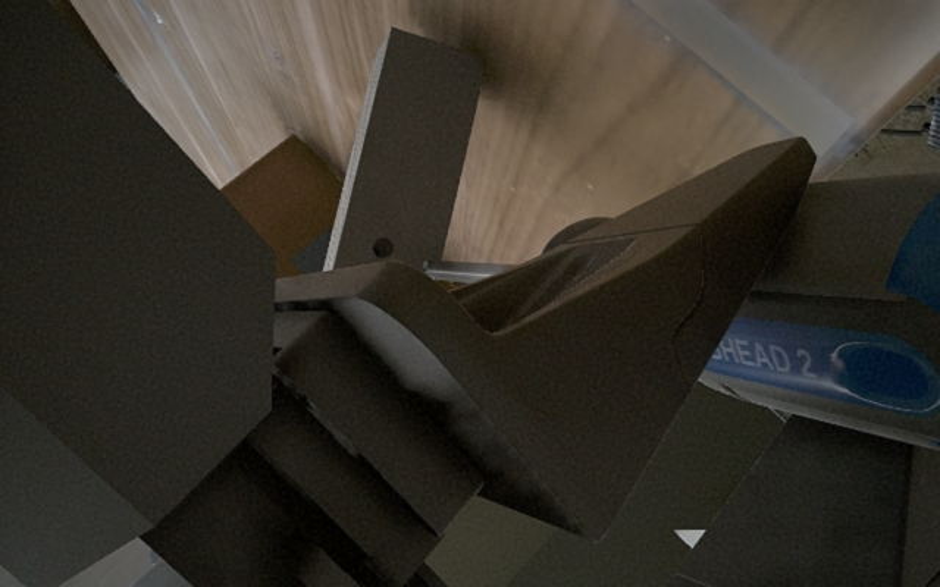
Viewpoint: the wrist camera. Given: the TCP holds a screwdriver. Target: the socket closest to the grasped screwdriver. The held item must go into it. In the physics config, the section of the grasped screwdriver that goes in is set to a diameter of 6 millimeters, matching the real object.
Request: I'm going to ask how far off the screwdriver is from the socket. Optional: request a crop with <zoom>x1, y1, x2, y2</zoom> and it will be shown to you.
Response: <zoom>330, 210, 490, 370</zoom>
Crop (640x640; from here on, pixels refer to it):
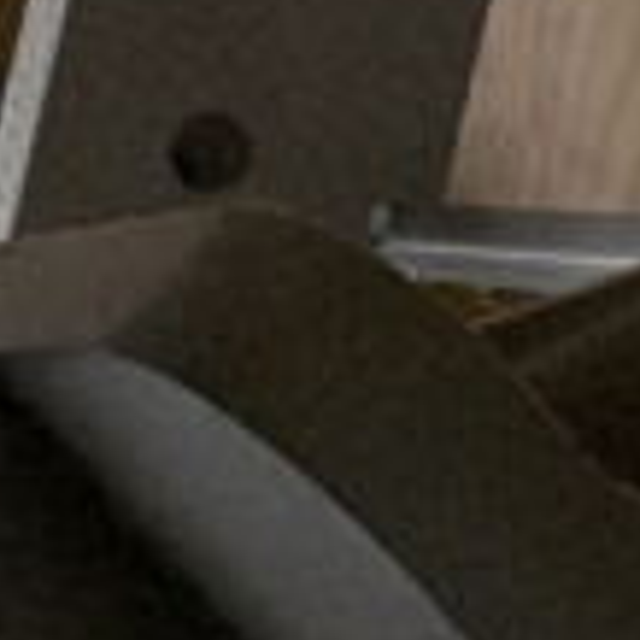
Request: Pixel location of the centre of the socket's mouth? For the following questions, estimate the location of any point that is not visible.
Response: [211, 153]
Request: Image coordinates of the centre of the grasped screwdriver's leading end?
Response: [372, 237]
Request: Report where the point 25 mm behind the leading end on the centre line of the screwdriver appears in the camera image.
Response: [481, 246]
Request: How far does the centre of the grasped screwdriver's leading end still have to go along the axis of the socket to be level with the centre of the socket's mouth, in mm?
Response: Can't tell exactly when looking along the axis: roughly 0 to 26 mm. A side view would help.
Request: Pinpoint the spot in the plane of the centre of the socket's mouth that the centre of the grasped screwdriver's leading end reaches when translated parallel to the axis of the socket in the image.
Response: [359, 241]
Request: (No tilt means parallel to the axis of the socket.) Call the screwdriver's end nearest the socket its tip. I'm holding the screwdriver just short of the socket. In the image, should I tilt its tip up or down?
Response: Down
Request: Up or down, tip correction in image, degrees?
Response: Down 5°
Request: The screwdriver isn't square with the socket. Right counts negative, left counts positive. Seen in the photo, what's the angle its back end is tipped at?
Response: -7°
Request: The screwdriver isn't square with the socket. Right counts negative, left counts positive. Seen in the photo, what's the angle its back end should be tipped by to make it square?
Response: 7°
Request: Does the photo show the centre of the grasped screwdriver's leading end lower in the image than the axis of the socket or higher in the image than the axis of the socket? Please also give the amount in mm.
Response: 7.0 mm lower
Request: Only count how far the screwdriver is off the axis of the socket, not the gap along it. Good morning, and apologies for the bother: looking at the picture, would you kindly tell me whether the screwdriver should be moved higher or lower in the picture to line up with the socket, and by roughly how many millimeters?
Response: Higher, by 7.0 mm
